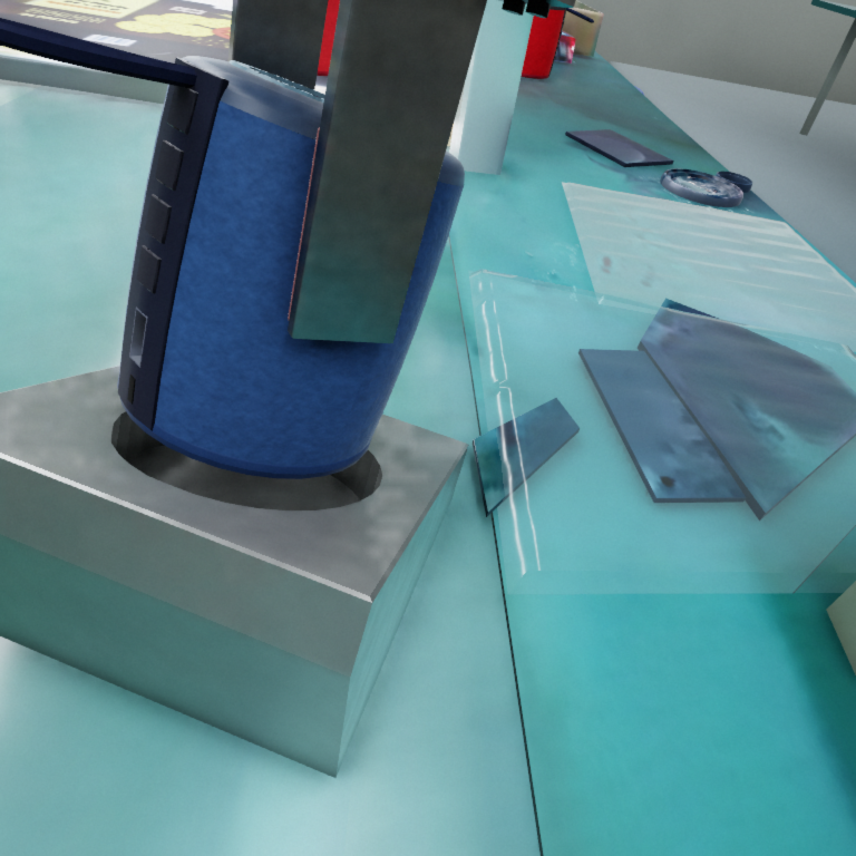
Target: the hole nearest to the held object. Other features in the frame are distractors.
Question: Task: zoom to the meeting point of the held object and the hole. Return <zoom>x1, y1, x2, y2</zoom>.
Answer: <zoom>0, 200, 460, 660</zoom>
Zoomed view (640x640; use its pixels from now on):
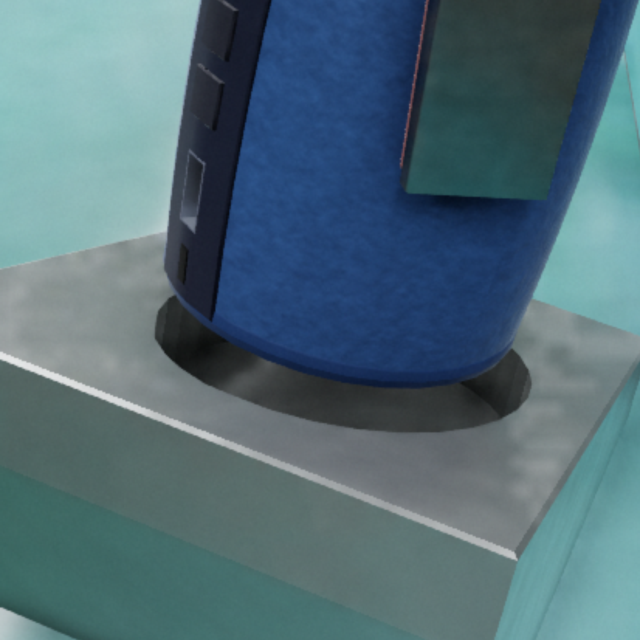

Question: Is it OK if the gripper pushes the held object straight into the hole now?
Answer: Not yet. Swing the held object's tail end 2.9° left and 7.6° away from the camera, pivoting on its leading end. Move the held object 3.2 mm right and 10.8 mm toward the camera. Then push it straight in.

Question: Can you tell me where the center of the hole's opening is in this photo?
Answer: (354, 342)

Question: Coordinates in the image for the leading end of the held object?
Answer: (349, 292)

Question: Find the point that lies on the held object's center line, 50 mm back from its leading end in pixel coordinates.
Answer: (408, 73)

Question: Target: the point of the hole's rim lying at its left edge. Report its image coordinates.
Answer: (158, 305)

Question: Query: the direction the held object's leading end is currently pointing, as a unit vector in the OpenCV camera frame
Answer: [-0.34, 0.85, 0.40]

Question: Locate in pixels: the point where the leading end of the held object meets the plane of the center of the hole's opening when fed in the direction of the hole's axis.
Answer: (343, 321)

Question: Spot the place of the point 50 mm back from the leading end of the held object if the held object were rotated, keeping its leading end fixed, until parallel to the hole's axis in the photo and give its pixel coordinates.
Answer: (396, 63)

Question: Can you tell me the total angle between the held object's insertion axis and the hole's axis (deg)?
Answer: 8.1°
